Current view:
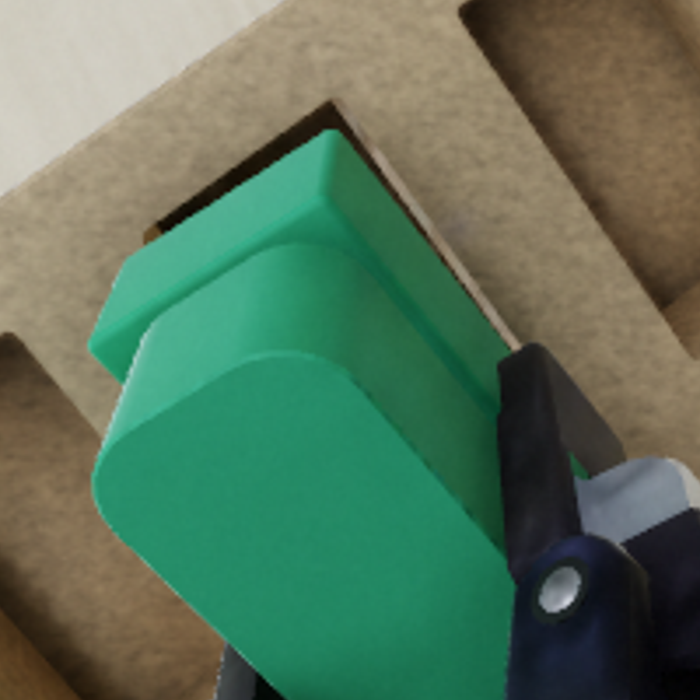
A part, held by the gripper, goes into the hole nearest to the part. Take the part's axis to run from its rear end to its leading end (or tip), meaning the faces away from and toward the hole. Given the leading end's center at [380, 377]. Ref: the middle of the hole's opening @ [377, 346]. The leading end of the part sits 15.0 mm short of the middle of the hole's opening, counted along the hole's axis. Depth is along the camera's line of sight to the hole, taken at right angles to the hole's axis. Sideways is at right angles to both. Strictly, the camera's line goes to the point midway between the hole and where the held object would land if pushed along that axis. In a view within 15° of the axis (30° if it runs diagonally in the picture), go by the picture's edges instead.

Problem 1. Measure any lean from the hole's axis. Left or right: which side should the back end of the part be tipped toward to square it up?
Right

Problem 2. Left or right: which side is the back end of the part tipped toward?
Left

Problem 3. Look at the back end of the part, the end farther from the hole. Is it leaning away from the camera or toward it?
Away

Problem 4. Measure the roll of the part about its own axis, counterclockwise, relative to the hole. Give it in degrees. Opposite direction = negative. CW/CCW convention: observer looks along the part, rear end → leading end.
0.7

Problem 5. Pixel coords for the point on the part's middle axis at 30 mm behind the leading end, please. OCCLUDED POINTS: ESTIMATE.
[373, 544]

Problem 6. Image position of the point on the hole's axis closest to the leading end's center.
[393, 375]

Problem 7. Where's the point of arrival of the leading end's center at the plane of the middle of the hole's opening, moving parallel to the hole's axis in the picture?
[365, 349]

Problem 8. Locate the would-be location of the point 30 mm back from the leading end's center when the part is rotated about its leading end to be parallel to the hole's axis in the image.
[422, 455]

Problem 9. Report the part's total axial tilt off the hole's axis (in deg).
21.4°
